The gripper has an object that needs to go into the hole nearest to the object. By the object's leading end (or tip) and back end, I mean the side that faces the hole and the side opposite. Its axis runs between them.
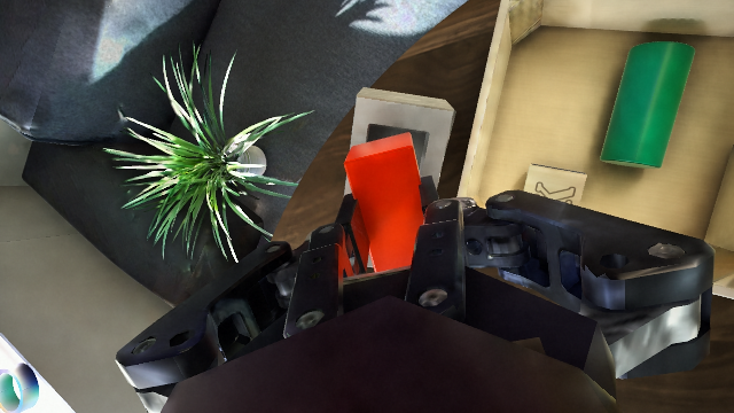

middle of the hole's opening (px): [389, 185]
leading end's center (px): [394, 196]
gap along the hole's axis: 10.8 mm
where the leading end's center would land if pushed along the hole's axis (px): [394, 189]
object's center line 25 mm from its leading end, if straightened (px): [393, 216]
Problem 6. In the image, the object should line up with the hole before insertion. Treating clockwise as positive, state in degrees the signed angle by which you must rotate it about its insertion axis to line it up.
+22.6°
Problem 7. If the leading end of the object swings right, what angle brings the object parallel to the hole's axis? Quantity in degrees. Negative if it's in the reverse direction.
-0.4
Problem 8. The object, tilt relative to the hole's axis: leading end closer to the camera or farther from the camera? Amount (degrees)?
farther, 0.3°
